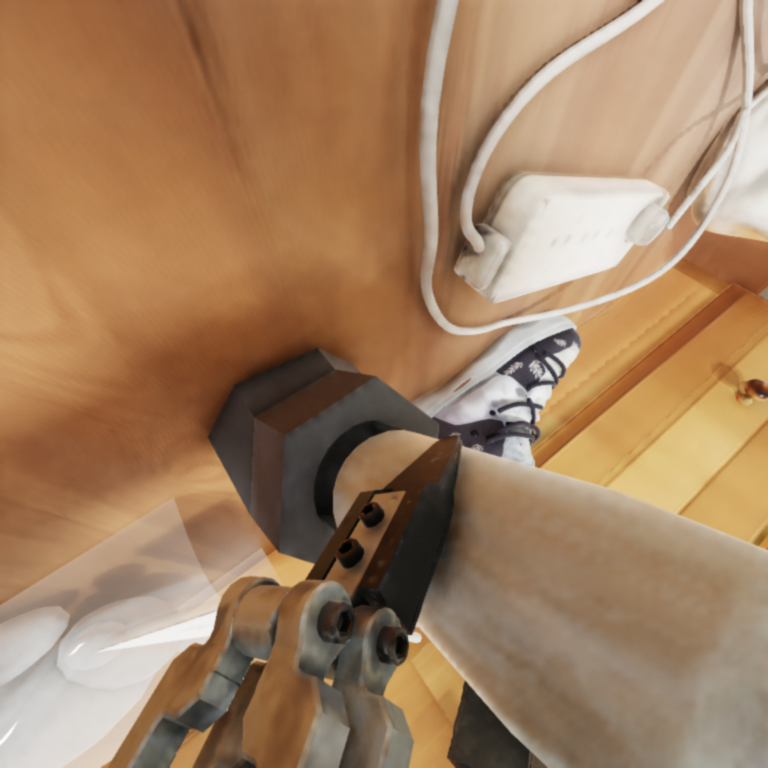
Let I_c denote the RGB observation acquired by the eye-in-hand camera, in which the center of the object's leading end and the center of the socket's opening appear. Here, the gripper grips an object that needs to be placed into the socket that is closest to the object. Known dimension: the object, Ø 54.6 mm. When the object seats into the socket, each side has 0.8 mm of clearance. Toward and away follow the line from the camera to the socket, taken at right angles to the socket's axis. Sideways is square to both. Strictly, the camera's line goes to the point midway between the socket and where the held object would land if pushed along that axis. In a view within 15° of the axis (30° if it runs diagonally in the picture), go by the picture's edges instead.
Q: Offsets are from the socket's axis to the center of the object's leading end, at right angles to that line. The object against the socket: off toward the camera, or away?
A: away
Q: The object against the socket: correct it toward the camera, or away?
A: toward the camera
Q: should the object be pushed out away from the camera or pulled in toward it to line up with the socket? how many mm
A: pulled in toward the camera, 0.9 mm
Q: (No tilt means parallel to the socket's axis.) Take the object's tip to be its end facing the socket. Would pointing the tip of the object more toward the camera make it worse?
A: No
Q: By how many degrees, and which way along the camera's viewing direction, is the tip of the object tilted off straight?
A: 10° away from the camera
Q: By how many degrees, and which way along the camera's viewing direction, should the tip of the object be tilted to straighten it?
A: 10° toward the camera
